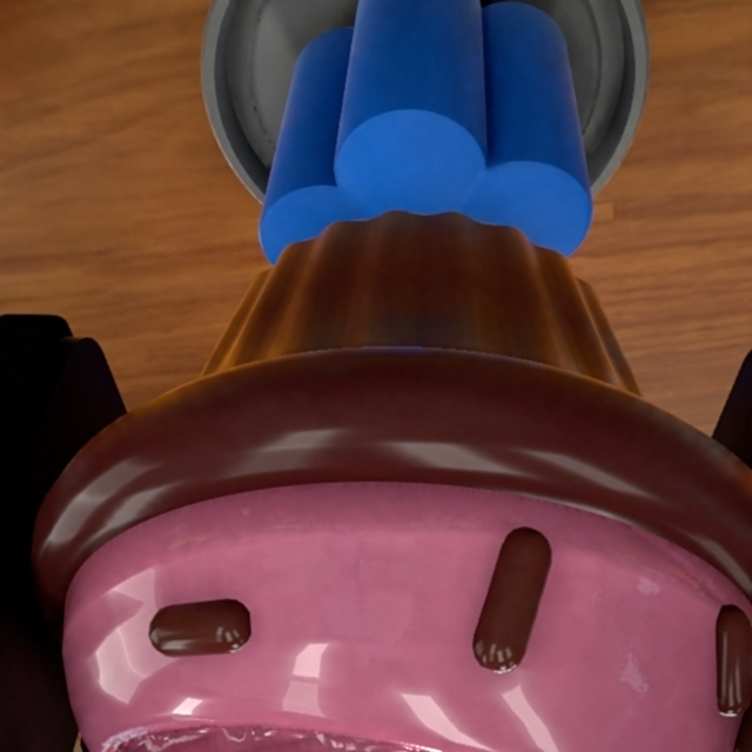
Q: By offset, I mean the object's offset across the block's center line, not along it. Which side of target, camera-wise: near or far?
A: Near.

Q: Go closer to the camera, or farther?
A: Farther.

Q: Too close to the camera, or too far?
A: Too close.
